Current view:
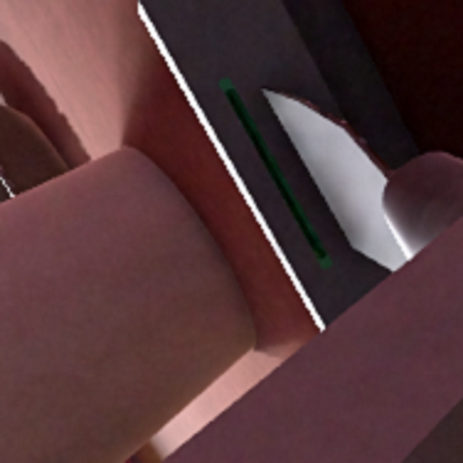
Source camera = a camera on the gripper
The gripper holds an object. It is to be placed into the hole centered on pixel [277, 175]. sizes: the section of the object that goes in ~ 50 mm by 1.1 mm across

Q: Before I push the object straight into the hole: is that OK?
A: No. Move the object 8 mm left and 2 mm down in the image. Then push it straight in.
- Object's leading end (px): (309, 168)
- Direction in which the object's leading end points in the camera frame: [-0.28, -0.02, 0.96]

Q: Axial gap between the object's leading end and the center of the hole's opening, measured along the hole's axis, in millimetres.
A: Hard to tell from nearly end-on: roughly 0 to 9 mm. A side view would settle it.
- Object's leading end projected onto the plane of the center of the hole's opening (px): (308, 167)
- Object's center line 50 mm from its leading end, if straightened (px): (362, 194)
